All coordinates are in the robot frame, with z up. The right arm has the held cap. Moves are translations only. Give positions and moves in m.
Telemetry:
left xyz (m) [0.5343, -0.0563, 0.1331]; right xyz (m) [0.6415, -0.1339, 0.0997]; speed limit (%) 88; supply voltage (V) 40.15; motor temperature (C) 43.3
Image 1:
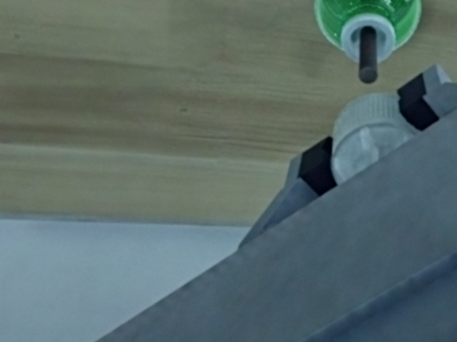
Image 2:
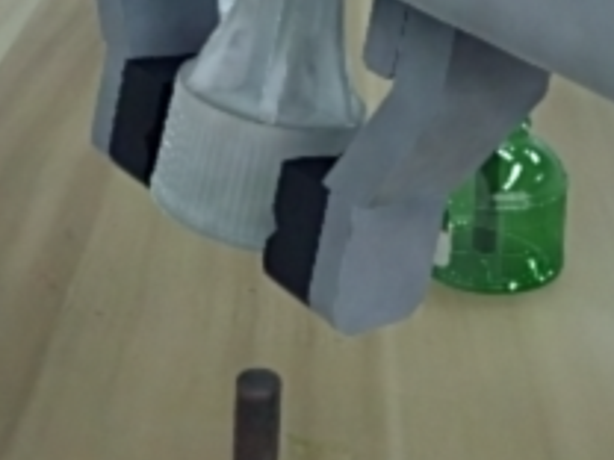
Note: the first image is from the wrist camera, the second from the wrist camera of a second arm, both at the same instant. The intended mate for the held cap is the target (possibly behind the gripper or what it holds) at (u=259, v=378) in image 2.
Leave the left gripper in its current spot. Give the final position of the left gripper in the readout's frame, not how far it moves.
[0.5343, -0.0563, 0.1331]
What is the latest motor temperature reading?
43.3 C
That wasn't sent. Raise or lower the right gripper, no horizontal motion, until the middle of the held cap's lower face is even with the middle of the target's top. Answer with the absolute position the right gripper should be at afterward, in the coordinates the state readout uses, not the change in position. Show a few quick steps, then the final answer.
Now at [0.6415, -0.1339, 0.0997]
Move by [0.0000, 0.0000, -0.0275]
x: 0.6415 + 0.0000 = 0.6415
y: -0.1339 + 0.0000 = -0.1339
z: 0.0997 - 0.0275 = 0.0722
So: [0.6415, -0.1339, 0.0722]
